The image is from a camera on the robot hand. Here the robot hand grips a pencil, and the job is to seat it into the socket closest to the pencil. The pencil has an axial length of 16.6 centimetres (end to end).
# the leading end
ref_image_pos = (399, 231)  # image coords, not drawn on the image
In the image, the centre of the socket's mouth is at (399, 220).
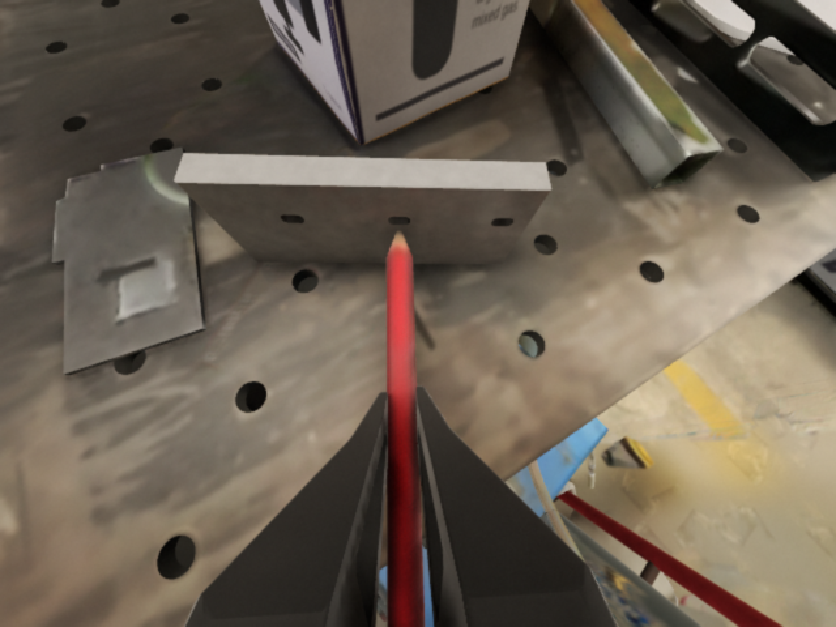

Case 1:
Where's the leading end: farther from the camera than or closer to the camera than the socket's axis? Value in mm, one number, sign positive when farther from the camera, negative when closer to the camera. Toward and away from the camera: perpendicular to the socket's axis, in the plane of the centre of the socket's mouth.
+5

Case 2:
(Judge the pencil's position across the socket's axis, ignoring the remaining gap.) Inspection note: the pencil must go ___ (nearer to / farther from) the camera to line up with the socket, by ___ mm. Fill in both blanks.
Nearer to, 5 mm

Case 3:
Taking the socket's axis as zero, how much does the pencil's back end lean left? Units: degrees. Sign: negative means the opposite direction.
-1

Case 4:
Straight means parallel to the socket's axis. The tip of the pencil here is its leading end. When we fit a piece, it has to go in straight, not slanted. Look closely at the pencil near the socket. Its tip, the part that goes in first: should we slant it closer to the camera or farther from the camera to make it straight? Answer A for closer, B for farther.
B

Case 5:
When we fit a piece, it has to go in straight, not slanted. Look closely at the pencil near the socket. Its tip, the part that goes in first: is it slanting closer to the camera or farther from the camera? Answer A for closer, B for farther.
A

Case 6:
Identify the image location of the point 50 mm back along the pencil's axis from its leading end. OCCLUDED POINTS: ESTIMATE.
(400, 327)

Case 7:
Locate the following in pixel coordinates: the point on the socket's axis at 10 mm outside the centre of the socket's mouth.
(399, 238)

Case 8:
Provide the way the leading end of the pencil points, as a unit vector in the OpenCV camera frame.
[-0.04, -0.96, 0.29]

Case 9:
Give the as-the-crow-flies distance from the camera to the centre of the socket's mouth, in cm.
14.2 cm

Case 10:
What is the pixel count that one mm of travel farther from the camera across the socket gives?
1.3

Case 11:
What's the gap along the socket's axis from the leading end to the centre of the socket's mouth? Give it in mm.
3 mm

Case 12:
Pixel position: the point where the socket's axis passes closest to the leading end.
(399, 225)

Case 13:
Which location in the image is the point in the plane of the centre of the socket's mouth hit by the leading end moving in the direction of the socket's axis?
(399, 226)
